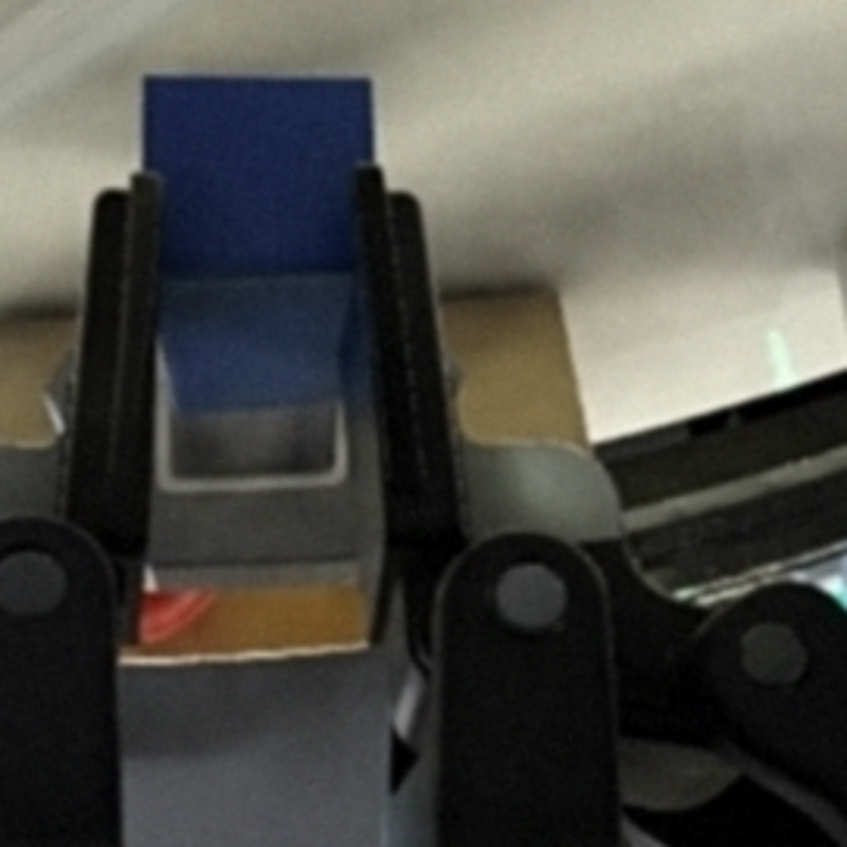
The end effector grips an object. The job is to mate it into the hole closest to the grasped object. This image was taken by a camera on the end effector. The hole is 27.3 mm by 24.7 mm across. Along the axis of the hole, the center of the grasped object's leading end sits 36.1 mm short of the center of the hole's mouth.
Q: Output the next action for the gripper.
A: Tilt the object's tail end 9° toward the viewer, pivoting on its leading end. Move the object 5 mm away from the viewer. Then push it straight in.
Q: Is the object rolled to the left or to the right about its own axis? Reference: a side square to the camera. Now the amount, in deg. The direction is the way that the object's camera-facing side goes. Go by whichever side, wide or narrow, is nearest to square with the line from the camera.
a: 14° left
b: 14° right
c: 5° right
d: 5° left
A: c
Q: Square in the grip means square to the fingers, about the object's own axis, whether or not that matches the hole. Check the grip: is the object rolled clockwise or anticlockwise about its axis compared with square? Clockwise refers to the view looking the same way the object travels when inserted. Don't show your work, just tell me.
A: Anticlockwise
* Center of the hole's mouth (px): [256, 385]
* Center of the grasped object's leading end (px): [260, 321]
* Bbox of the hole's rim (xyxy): [168, 296, 336, 478]
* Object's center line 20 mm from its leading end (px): [261, 217]
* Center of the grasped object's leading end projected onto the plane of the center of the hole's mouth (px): [253, 419]
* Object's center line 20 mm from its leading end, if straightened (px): [264, 244]
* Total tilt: 9°
